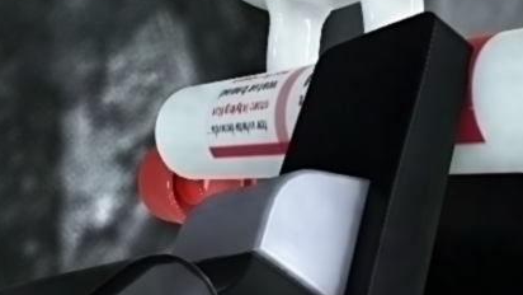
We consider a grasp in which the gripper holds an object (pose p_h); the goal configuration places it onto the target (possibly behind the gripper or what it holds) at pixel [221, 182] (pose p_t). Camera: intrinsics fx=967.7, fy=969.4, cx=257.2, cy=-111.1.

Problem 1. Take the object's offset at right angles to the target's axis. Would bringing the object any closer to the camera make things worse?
Yes

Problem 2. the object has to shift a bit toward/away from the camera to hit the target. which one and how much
away, 6.4 mm

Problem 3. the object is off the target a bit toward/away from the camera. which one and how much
toward, 6.4 mm

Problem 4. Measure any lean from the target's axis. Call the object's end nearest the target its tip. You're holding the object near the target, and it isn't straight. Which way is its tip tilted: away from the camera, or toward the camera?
toward

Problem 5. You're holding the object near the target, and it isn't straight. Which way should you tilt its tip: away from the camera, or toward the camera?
away

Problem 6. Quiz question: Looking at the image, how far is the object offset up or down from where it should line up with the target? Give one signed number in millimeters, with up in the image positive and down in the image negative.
+9.1 mm
